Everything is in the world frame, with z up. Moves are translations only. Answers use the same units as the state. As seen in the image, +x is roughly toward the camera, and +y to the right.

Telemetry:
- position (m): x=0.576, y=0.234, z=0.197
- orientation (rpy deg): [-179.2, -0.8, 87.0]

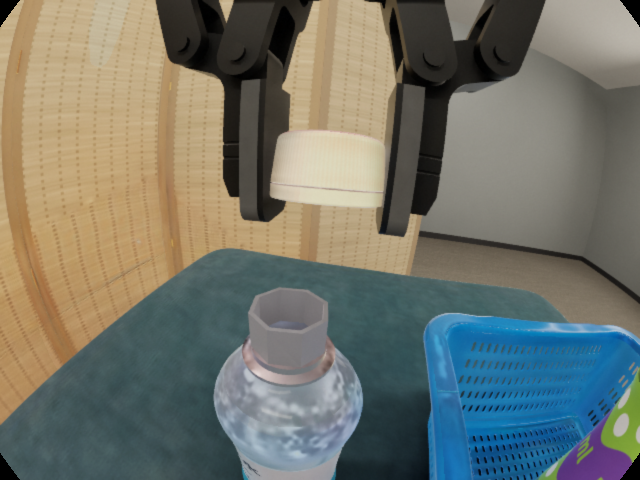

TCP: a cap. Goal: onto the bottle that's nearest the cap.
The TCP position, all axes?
x=0.576, y=0.234, z=0.197
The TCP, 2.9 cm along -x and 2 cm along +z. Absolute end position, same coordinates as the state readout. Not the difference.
x=0.547, y=0.234, z=0.217
